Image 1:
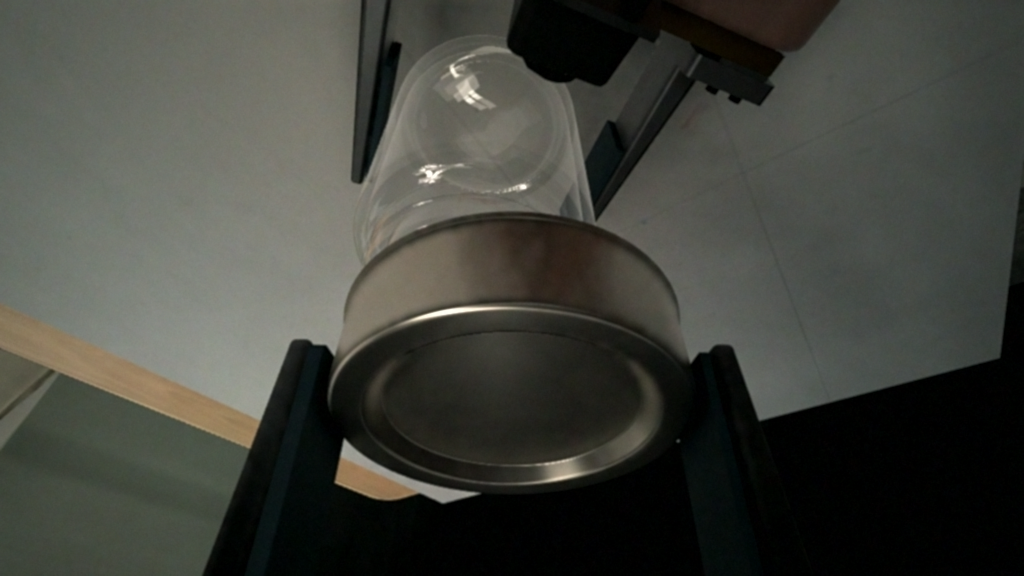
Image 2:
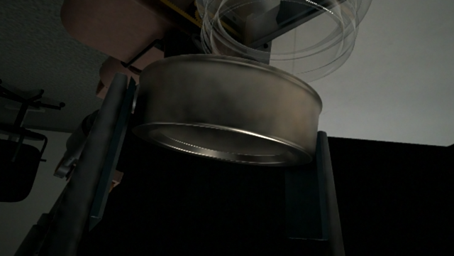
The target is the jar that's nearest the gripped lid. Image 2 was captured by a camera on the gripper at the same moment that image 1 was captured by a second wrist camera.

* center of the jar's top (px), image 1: (471, 306)
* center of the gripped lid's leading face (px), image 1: (511, 342)
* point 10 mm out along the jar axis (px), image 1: (469, 335)
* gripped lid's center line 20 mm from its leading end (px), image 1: (511, 423)
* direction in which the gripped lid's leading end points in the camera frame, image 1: [0.00, -0.71, 0.70]
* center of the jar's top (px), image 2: (272, 53)
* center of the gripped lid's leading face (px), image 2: (229, 102)
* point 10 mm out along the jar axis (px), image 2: (270, 74)
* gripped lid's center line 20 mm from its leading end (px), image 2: (221, 148)
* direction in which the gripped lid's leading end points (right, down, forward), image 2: [0.16, -0.95, 0.25]
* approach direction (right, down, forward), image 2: [0.15, -0.95, 0.27]
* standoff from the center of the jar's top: 0.0215 m
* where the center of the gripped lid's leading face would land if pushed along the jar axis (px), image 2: (236, 58)
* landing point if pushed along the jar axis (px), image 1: (511, 275)
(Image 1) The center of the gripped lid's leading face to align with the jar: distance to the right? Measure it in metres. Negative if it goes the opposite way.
-0.0104
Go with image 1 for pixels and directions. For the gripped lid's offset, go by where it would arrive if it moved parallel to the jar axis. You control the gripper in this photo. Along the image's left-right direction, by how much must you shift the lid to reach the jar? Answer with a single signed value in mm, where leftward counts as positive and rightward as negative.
+10.4 mm
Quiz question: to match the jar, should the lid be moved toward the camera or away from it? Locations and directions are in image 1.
Away from it
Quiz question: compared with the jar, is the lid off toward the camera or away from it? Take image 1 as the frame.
Toward it
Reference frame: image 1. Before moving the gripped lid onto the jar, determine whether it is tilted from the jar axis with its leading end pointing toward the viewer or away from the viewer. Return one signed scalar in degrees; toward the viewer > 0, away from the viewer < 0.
-1
